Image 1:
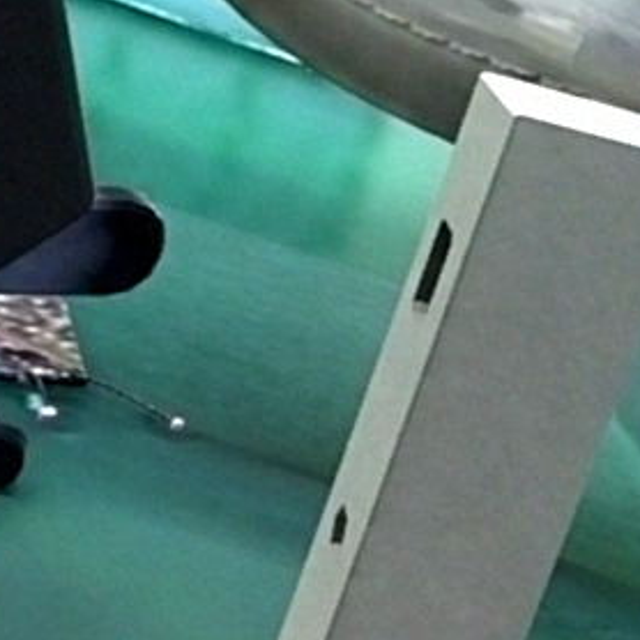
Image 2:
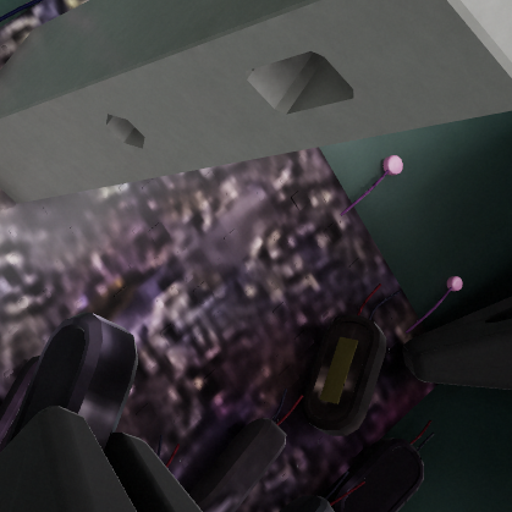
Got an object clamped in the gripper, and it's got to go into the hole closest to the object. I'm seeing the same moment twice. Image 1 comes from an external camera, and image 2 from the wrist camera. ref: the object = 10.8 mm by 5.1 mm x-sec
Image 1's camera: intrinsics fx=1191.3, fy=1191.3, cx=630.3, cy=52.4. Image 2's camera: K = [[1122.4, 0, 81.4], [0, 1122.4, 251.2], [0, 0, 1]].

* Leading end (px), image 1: (158,243)
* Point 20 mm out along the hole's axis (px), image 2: (187,244)
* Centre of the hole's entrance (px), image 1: (431,272)
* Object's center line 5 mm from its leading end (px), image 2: (84,372)
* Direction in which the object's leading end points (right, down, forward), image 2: [0.36, -0.92, 0.17]
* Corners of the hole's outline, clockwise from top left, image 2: (240,72), (317,49), (360,96), (280,115)
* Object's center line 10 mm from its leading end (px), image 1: (58,239)
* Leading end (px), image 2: (104,319)

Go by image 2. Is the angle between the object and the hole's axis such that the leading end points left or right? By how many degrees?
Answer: Left, 14 deg

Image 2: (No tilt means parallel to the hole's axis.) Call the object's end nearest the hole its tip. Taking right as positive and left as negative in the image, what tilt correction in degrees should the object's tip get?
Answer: 14°

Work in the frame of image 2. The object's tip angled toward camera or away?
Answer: toward
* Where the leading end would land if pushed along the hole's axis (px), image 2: (270,82)
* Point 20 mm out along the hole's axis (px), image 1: (257,237)

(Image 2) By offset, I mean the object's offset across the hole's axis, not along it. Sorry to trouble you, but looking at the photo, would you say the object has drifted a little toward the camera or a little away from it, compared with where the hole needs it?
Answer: away

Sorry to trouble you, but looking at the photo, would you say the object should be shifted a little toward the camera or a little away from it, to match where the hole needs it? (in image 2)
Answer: toward
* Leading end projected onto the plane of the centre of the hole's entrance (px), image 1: (420,294)
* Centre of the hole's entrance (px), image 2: (297,84)
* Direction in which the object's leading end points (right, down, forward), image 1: [0.75, 0.14, 0.64]

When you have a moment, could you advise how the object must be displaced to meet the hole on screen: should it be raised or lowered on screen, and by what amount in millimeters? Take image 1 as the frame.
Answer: Raised, 2.6 mm
